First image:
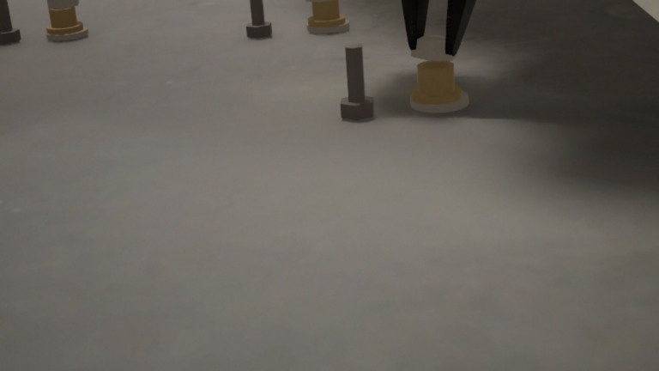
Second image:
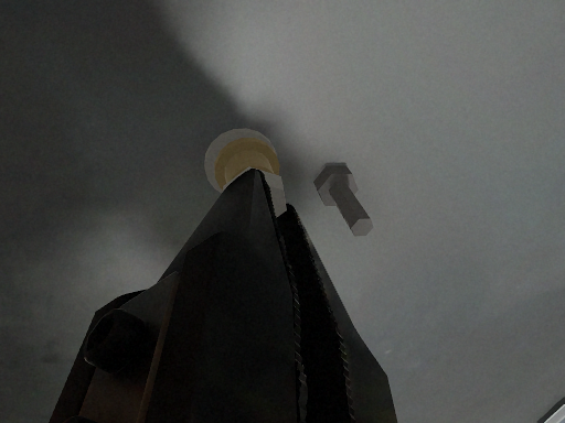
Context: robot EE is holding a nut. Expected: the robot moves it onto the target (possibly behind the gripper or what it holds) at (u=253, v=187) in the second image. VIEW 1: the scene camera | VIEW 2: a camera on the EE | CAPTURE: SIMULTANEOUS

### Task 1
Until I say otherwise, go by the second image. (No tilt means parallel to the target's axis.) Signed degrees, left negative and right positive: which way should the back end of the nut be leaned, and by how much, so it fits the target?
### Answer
+8°
